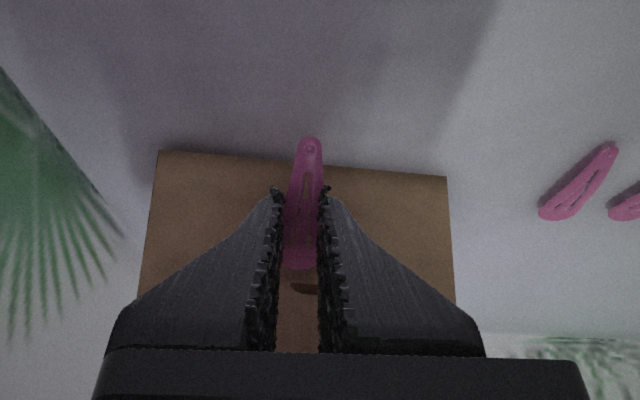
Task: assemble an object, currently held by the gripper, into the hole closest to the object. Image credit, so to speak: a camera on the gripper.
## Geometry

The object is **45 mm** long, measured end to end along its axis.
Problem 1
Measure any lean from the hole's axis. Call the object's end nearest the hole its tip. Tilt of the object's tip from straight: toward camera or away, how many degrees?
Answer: Toward, 18°
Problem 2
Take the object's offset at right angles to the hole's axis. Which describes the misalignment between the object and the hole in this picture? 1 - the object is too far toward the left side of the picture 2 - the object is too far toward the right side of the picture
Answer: 1
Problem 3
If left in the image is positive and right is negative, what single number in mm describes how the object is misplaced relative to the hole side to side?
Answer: +6.2 mm
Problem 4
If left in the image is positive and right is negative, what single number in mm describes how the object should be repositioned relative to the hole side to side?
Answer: -6.2 mm
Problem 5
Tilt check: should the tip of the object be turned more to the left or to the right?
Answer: left
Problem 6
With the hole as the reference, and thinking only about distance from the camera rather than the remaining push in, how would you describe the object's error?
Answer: Further from the camera than the target
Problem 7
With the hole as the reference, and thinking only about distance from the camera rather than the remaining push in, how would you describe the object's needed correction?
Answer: Closer to the camera
